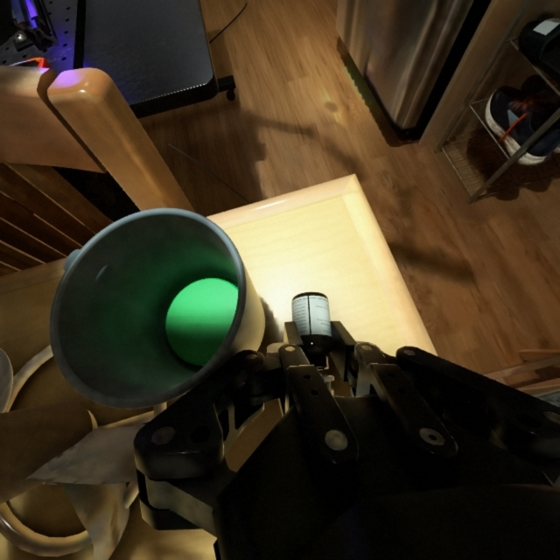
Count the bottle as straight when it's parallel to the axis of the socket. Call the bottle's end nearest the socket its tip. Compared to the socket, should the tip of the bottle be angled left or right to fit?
Left.
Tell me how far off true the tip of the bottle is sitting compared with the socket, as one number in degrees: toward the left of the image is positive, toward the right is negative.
-2°
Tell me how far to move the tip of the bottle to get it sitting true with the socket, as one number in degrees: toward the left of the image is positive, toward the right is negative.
2°
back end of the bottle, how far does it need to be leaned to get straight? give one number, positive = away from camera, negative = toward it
-8°
